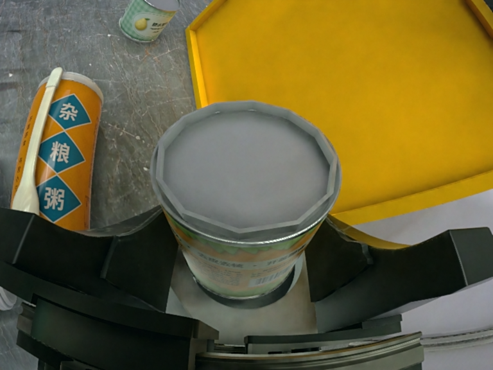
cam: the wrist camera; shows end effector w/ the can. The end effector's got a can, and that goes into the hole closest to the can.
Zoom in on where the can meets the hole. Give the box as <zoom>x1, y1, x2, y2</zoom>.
<zoom>110, 120, 350, 360</zoom>
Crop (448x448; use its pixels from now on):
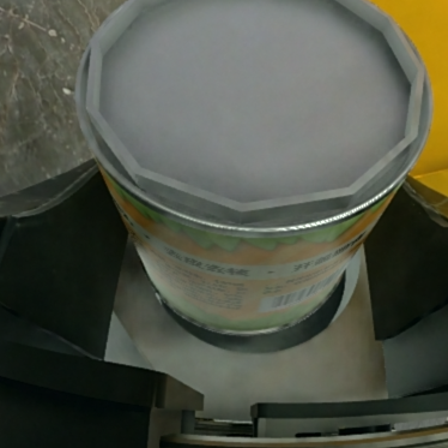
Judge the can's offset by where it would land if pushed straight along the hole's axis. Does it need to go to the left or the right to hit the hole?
right
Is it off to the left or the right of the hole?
left
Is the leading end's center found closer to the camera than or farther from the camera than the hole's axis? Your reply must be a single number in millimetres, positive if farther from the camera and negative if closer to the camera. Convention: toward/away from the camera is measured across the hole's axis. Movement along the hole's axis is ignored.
4.7
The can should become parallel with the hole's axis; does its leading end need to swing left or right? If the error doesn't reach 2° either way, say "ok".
ok
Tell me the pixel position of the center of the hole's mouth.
x=254, y=246
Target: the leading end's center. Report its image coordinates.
x=244, y=229
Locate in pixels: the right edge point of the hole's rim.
x=360, y=254
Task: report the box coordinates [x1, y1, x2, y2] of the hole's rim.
[145, 156, 360, 352]
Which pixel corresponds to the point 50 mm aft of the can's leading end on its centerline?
x=250, y=151
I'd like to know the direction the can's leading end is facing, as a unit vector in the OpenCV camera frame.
[-0.05, 0.62, 0.78]
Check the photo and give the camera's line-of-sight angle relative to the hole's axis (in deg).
22°
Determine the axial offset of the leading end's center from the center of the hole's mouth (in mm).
2.8 mm
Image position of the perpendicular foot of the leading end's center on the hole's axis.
x=254, y=243
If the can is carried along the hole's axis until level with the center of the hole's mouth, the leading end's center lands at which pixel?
x=244, y=233
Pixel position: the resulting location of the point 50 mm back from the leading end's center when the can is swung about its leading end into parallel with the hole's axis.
x=250, y=150
